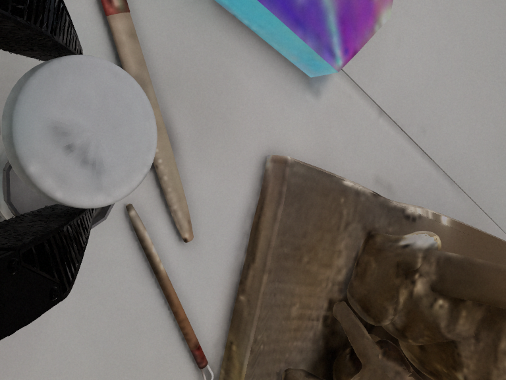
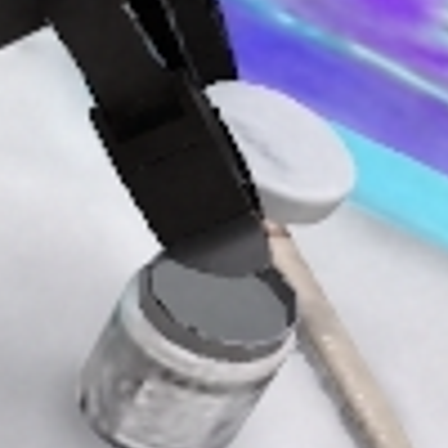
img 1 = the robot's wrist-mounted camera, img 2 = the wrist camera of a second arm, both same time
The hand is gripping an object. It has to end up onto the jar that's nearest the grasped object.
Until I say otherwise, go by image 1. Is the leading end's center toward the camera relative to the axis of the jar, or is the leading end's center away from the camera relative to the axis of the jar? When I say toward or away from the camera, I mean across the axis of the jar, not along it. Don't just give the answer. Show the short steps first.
Image 1: leading end at (82, 133), jar at (67, 184)
Image 2: leading end at (256, 163), jar at (224, 290)
Let g be the gap along the axis, d the offset away from image 1's camera, and s the offset downward in image 1
s ≈ -23.0 mm
In image 1 it looks -0.7 mm out along the axis: 0.31 g + 0.94 d + 0.16 s = -0.7
In image 2 it looks 40.1 mm out along the axis: 0.81 g + 0.14 d - 0.57 s = 40.1
Solving: g = 34.8 mm, d = -8.3 mm
Answer: toward
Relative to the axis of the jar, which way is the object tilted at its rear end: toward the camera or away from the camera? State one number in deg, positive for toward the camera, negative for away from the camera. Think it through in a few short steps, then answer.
Leading end at (82, 133)
10 mm back along its center line: (94, 133)
If it were straight, that would be at (91, 133)
The difference has a component of 3.5 px away from the camera
At about 2.61 px/mm, that's 3.5 / 2.61 = 1.3 mm
Its rear end leans asin(1.3 / 10) = 7° that way, so its leading end points toward the camera
Answer: -7
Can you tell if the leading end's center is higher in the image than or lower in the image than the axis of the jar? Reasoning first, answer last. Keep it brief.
Leading end at (82, 133), jar at (67, 184)
Gap along the axis ≈ 34.7 mm
Pushed straight on, it lands at (56, 133)
Its miss has a component of 48.5 px up in the image
Scale that way ≈ 2.11 px/mm
Offset = 48.5 / 2.11 = 23.0 mm
Answer: higher
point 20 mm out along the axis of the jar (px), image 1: (81, 188)
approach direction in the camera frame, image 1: [-0.65, -0.10, 0.75]
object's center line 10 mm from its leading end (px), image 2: (275, 141)
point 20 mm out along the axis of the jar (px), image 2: (252, 245)
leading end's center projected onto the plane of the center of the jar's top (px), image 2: (208, 242)
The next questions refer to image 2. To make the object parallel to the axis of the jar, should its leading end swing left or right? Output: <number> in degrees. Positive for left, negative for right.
-7
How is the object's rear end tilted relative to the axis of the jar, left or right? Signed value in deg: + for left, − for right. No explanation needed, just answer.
-7
